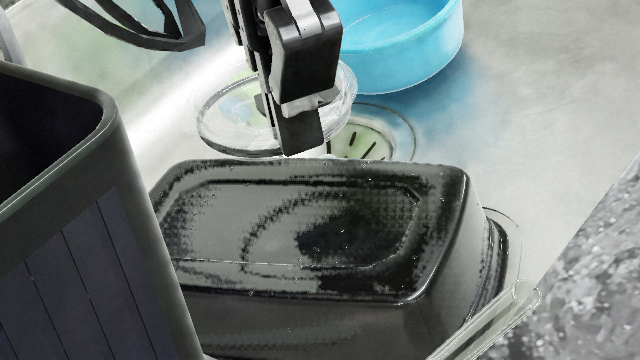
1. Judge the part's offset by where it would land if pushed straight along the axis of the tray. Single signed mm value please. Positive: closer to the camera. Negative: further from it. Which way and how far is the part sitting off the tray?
-38
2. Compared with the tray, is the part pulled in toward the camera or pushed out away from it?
Pushed out
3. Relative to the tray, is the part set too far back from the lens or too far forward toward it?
Too far back from the lens, 38 mm.
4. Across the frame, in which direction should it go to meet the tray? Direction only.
left
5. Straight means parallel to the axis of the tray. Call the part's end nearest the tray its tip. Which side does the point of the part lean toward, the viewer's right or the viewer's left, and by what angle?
The viewer's left, 4°
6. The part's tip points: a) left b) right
a
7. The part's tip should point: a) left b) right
b
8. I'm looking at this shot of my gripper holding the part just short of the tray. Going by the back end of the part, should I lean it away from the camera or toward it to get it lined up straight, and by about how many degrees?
Toward the camera, 2°
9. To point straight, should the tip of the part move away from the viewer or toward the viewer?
away
